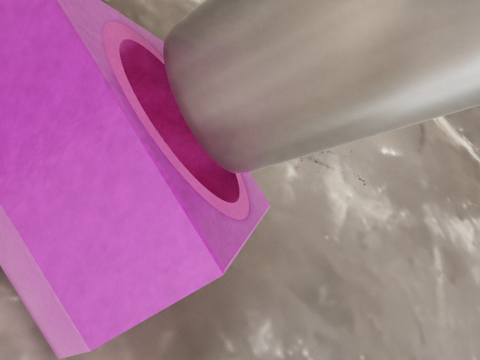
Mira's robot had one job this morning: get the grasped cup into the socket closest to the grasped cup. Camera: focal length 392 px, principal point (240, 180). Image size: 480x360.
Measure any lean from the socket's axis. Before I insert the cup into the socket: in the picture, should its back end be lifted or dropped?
Lifted

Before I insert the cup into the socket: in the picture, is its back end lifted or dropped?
Dropped

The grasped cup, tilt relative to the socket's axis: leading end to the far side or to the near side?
Far side

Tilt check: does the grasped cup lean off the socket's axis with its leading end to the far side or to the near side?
Far side

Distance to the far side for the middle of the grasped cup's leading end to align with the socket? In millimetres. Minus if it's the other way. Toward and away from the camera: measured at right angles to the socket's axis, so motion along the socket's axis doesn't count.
-10

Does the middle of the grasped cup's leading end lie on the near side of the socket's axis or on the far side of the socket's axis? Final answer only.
Far side
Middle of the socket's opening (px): (186, 121)
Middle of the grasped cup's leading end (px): (209, 103)
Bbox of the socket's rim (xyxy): [119, 39, 239, 202]
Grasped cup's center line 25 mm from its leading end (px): (268, 74)
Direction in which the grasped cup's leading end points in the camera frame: [-0.86, 0.35, 0.37]
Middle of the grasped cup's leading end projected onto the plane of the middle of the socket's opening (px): (190, 116)
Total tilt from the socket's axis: 13.6°
